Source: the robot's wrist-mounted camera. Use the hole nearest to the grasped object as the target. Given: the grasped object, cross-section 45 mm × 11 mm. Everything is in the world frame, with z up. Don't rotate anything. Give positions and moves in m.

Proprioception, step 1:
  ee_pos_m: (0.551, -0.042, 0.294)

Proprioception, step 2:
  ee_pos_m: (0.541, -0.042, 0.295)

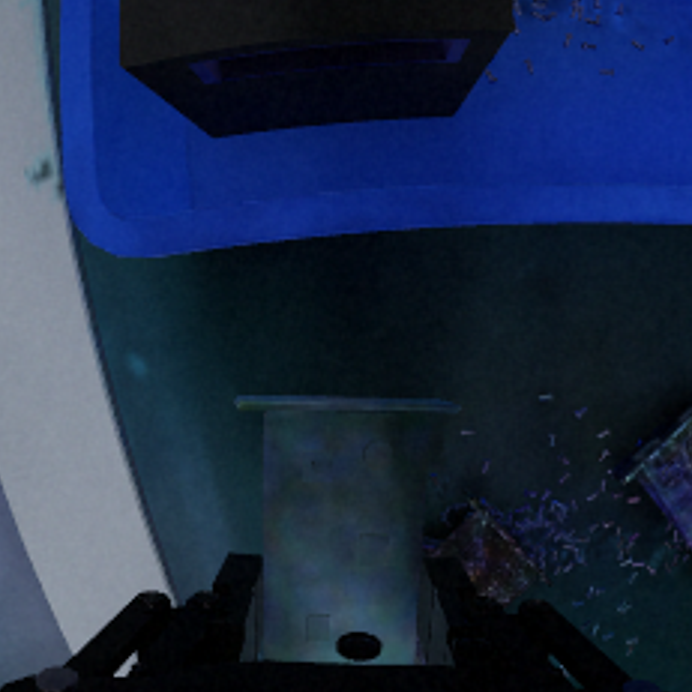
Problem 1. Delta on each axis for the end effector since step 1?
(-0.010, 0.000, 0.001)
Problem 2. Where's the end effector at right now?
(0.541, -0.042, 0.295)
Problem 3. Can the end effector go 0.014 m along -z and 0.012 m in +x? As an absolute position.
(0.553, -0.042, 0.281)
